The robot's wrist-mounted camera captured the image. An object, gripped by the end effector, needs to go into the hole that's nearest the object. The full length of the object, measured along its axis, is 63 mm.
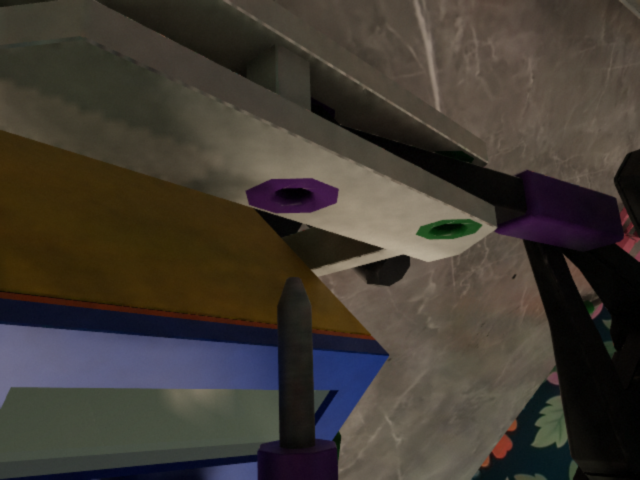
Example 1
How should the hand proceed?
Tilt the object's tail end 8° toward the camera, pivoting on its leading end. Move the object 2 mm away from the camera. Then push it straight in.
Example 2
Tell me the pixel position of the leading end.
(293, 277)
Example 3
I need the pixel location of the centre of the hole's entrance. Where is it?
(292, 197)
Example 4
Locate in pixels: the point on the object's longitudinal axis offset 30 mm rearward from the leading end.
(297, 456)
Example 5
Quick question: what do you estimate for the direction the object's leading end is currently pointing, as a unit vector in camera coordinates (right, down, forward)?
[-0.03, -0.98, 0.17]
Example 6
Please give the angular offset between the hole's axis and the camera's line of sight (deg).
68°
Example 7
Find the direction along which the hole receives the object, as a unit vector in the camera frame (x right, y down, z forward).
[-0.03, -0.95, 0.30]
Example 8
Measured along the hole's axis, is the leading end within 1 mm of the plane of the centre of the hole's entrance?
no
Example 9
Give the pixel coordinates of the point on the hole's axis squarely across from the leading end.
(294, 279)
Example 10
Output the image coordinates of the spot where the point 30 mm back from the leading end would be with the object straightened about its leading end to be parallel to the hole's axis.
(297, 460)
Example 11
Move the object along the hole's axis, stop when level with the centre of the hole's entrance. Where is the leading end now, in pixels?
(292, 193)
